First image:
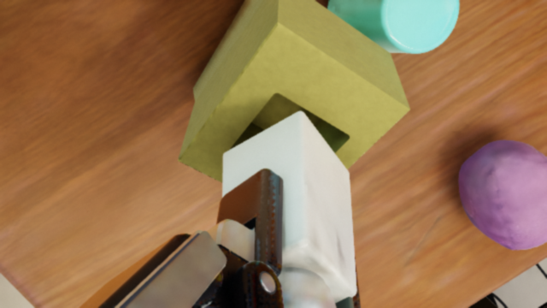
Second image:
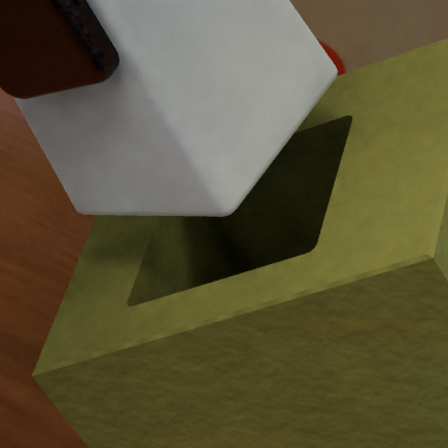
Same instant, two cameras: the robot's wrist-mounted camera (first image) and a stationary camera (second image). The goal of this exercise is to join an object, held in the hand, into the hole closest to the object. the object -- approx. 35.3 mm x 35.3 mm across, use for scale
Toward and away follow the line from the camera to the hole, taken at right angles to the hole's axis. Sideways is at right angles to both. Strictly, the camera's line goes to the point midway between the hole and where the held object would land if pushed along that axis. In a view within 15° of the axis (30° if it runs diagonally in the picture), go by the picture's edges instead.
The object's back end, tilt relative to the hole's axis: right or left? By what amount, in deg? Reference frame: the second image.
right, 2 degrees

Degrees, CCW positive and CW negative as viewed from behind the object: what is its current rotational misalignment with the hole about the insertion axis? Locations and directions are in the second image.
-22°

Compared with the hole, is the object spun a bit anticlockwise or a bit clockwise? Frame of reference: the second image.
clockwise

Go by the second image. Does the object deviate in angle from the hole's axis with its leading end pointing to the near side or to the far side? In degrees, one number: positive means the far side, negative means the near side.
1

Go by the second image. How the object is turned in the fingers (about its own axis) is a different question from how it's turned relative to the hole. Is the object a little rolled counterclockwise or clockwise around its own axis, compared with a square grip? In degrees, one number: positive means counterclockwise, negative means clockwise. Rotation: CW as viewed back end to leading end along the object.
-9
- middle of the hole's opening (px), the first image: [287, 145]
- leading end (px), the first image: [286, 162]
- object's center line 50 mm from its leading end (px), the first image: [289, 269]
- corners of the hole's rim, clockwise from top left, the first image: [275, 91], [351, 136], [297, 190], [226, 153]
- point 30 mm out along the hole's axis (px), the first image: [287, 197]
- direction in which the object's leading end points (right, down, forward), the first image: [0.01, -0.61, 0.79]
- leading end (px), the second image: [209, 145]
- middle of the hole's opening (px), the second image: [241, 209]
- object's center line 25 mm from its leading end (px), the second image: [134, 25]
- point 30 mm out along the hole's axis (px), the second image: [147, 71]
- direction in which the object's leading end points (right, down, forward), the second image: [0.43, 0.71, 0.56]
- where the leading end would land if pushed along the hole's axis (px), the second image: [248, 203]
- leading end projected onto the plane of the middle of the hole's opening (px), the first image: [287, 142]

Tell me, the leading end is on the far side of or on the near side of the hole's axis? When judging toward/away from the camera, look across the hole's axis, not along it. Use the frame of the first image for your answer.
near side

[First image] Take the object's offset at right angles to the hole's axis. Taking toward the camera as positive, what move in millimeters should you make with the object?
-1.6 mm

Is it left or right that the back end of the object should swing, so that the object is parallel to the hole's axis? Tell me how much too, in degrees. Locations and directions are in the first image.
left, 1 degree
